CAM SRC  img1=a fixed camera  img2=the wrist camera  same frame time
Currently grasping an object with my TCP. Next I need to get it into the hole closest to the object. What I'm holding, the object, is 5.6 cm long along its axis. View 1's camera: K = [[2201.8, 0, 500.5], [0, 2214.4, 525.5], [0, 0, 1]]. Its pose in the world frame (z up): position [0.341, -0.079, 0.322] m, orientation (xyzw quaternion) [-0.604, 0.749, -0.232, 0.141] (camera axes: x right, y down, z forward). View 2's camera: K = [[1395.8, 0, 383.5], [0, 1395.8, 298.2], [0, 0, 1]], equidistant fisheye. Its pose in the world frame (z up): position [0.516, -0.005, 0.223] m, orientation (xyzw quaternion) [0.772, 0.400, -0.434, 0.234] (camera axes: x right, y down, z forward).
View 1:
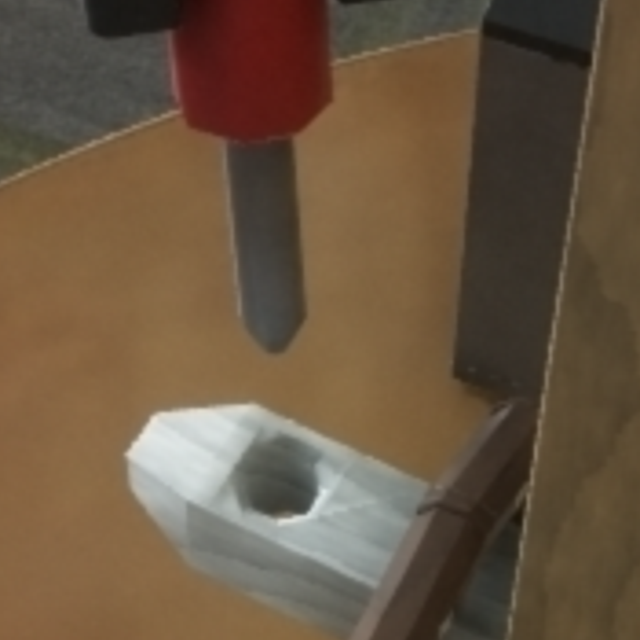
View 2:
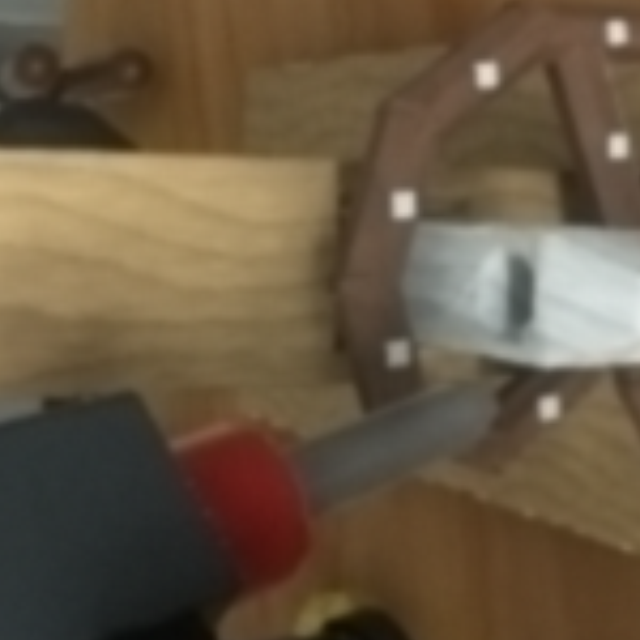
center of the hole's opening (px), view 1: (282, 480)
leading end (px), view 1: (275, 348)
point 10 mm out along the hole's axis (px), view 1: (281, 422)
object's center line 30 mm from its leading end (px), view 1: (251, 73)
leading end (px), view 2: (489, 402)
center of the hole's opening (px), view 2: (505, 293)
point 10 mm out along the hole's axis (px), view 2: (419, 294)
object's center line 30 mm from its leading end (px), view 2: (231, 512)
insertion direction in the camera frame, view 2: [0.86, -0.01, 0.51]
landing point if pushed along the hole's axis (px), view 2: (538, 399)
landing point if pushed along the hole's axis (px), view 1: (276, 382)
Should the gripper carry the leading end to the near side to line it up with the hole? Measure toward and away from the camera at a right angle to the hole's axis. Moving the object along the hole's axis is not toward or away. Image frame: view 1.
yes
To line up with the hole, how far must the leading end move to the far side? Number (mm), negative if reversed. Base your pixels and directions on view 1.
-11
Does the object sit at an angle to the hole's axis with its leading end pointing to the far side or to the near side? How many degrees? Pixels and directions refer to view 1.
near side, 16°
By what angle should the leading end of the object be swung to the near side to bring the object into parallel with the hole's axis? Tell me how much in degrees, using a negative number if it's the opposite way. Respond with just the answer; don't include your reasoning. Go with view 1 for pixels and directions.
-16
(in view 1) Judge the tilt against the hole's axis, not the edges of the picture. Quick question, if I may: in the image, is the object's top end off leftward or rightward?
It is off 3° leftward.
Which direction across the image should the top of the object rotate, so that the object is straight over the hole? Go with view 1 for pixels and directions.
Right
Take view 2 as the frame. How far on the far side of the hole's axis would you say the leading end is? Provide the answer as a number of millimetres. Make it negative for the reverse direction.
-5
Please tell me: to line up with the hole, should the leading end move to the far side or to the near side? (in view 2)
far side
